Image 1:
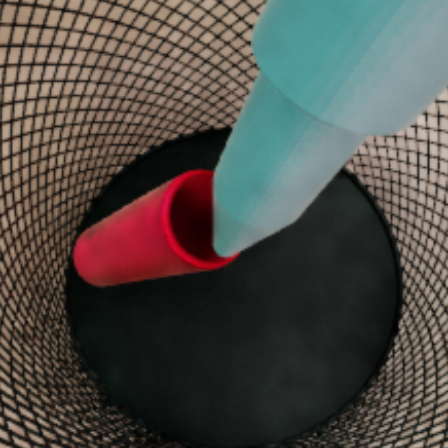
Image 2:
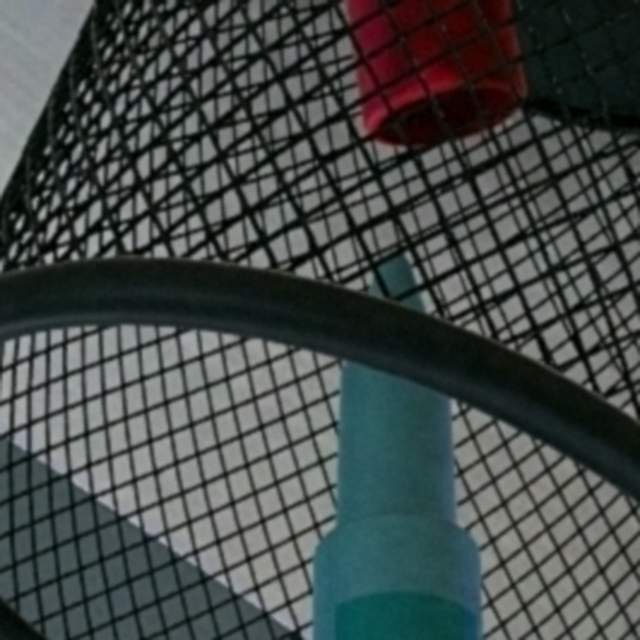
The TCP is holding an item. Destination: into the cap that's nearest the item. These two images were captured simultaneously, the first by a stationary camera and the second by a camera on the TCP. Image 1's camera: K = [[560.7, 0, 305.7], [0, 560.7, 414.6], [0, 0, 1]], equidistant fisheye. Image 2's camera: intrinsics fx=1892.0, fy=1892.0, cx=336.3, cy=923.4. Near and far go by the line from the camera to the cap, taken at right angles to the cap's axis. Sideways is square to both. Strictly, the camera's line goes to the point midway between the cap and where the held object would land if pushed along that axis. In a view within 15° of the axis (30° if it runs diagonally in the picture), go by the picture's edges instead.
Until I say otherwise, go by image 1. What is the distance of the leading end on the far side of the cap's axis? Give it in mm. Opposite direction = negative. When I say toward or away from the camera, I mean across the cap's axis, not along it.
-7
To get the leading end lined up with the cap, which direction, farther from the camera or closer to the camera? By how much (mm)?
Farther, 7 mm
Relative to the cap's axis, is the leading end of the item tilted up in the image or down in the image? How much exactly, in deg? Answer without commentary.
Down, 23.7 deg
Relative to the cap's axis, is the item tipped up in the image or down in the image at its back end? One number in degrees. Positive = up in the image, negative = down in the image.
23.7
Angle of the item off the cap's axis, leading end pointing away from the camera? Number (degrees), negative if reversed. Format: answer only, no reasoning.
11.4
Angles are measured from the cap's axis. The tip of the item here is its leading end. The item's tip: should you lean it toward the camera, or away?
toward
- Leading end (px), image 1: (224,248)
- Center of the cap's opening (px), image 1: (208,218)
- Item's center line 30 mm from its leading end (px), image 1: (314,103)
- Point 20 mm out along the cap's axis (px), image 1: (293,192)
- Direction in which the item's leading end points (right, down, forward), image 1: [-0.39, 0.20, 0.90]
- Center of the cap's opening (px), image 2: (446,117)
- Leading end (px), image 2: (393,260)
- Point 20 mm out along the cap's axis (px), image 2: (480,317)
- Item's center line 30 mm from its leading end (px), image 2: (396,510)
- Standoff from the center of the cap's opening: 12 mm
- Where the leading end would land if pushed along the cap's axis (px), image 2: (374,146)
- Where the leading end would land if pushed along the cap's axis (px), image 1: (180,259)
